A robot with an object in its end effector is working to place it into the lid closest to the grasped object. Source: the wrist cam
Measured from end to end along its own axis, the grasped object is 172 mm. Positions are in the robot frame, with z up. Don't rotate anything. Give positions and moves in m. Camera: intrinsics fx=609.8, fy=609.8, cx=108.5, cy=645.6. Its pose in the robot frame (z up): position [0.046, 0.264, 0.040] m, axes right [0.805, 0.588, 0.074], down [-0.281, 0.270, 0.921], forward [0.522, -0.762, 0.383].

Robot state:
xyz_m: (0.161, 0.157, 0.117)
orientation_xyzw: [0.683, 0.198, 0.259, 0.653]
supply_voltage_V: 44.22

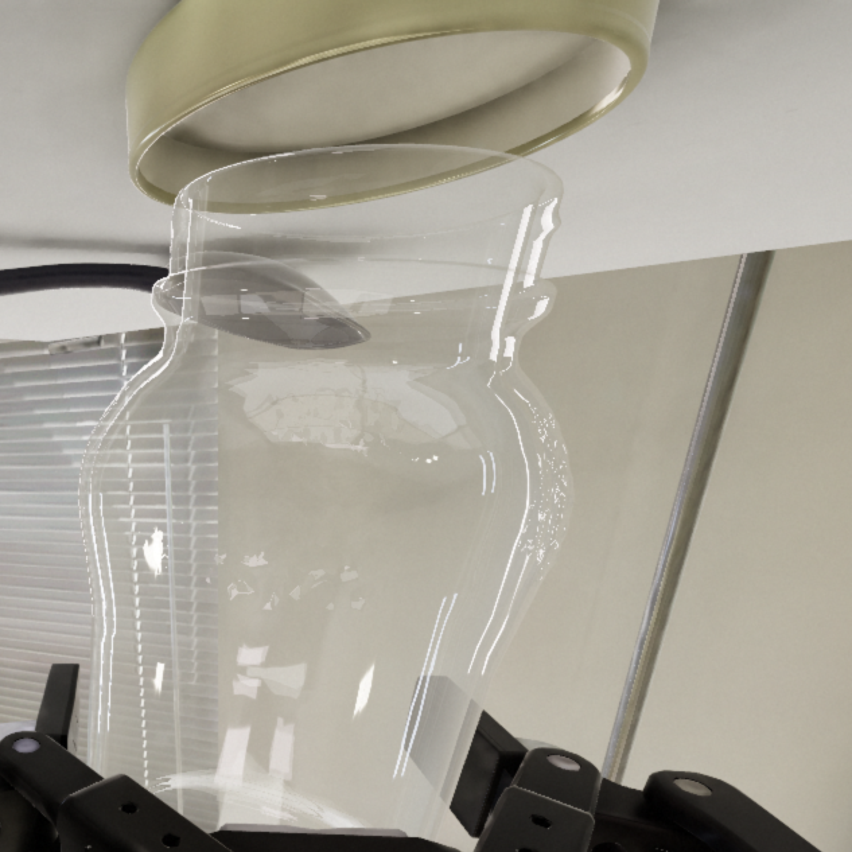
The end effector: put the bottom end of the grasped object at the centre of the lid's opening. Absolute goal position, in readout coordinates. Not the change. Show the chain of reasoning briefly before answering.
Now at (0.161, 0.157, 0.117)
Move by (-0.009, 0.006, -0.004)
x: 0.161 - 0.009 = 0.152
y: 0.157 + 0.006 = 0.163
z: 0.117 - 0.004 = 0.113
=> (0.152, 0.163, 0.113)

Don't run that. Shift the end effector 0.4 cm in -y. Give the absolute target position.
(0.161, 0.153, 0.117)
